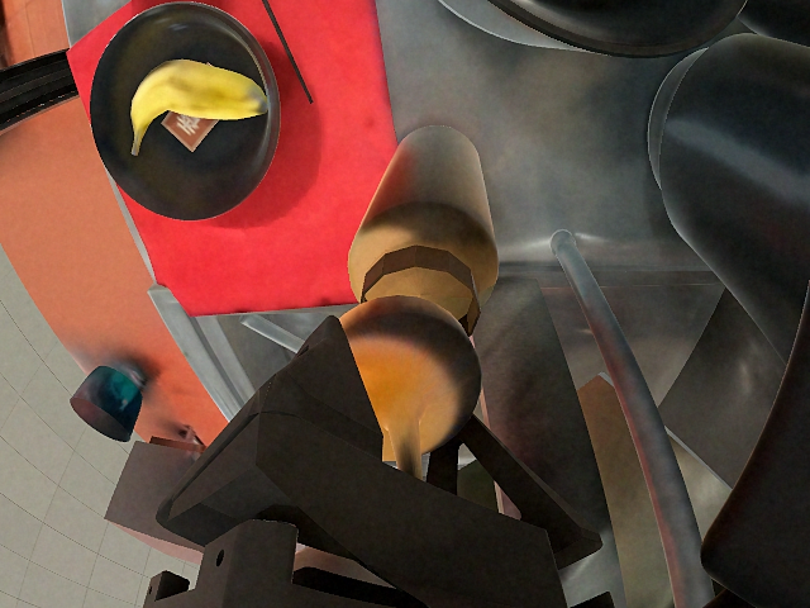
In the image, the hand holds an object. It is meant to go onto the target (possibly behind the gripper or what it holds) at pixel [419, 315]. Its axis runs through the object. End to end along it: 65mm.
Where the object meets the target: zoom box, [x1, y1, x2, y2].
[80, 158, 530, 608]
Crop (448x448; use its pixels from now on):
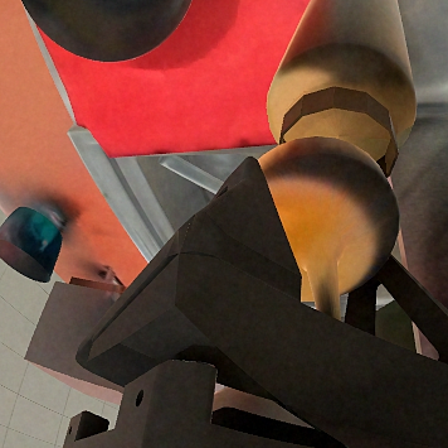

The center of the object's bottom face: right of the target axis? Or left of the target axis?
Left

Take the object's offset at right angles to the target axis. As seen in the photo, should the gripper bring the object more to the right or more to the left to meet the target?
It should bring it more to the right.

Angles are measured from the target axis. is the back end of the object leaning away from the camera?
no

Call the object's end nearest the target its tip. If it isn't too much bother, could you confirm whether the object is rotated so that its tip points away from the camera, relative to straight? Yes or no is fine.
Yes

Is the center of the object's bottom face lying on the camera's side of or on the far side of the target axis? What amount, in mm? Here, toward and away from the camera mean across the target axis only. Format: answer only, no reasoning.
Camera's side, 2.8 mm

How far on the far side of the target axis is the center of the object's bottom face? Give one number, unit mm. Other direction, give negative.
-2.8

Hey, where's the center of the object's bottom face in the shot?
[313, 213]

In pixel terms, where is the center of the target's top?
[337, 156]

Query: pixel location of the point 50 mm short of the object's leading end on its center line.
[340, 307]

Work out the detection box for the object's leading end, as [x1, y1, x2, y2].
[233, 136, 389, 275]

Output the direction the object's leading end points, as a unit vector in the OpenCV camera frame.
[-0.17, -0.36, 0.92]

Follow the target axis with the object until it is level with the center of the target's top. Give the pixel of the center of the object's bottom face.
[318, 150]

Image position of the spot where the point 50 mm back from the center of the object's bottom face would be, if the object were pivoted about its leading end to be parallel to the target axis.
[305, 338]

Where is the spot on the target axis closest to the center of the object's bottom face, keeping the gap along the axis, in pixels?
[336, 219]
